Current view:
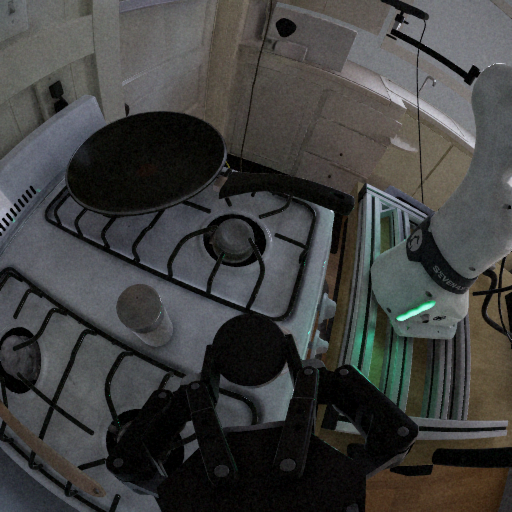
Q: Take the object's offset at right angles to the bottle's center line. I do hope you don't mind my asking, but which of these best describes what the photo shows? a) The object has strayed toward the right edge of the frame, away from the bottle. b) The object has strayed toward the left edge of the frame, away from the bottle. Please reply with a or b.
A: b
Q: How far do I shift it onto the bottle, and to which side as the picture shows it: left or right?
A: 24.4 mm to the right
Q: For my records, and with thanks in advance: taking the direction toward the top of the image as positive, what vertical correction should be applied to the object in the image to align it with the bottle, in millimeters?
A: +9.6 mm
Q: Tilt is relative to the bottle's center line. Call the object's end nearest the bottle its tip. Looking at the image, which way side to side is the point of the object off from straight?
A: Right
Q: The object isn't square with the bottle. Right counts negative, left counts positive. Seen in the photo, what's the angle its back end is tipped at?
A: 12.7°
